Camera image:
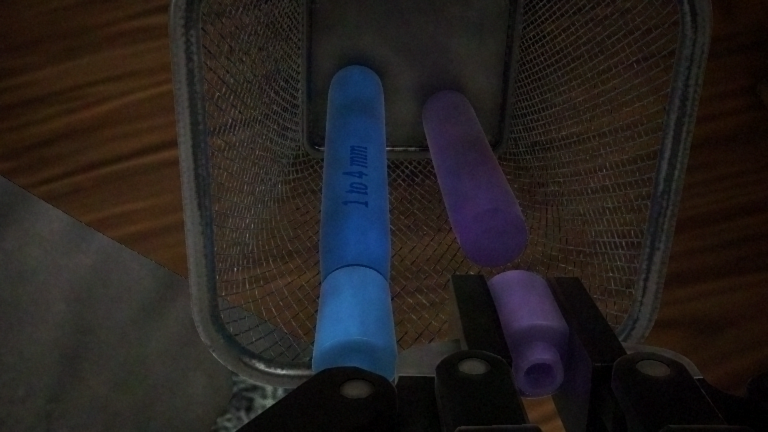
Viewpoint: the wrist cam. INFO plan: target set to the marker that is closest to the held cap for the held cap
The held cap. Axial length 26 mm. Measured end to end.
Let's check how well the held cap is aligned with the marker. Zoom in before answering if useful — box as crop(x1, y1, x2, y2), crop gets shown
crop(330, 150, 600, 420)
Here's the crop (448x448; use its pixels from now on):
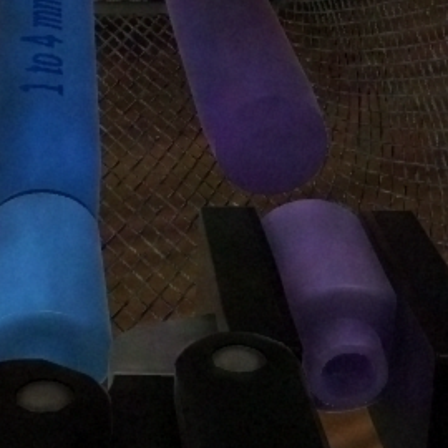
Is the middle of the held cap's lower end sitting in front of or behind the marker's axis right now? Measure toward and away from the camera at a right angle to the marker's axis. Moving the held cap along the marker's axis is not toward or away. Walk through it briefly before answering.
Leading end at [306, 250], marker at [272, 146]
Gap along the axis ≈ 18.1 mm
Pushed straight on, it lands at [283, 182]
Its miss has a component of 37.7 px away from the viewer
Scale that way ≈ 6.34 px/mm
Offset = 37.7 / 6.34 = 5.9 mm
Answer: behind
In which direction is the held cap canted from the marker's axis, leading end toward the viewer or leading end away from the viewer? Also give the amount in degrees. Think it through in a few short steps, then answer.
Leading end at [306, 250]
20 mm back along its center line: [336, 344]
If it were straight, that would be at [337, 342]
The difference has a component of 1.6 px away from the viewer
At about 7.22 px/mm, that's 1.6 / 7.22 = 0.2 mm
Its tail end leans asin(0.2 / 20) = 1° that way, so its leading end points toward the viewer
Answer: 1 degree toward
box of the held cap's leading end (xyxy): [243, 196, 368, 302]
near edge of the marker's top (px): [255, 97]
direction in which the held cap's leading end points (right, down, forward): [-0.02, -0.44, 0.90]
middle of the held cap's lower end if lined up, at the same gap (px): [294, 211]
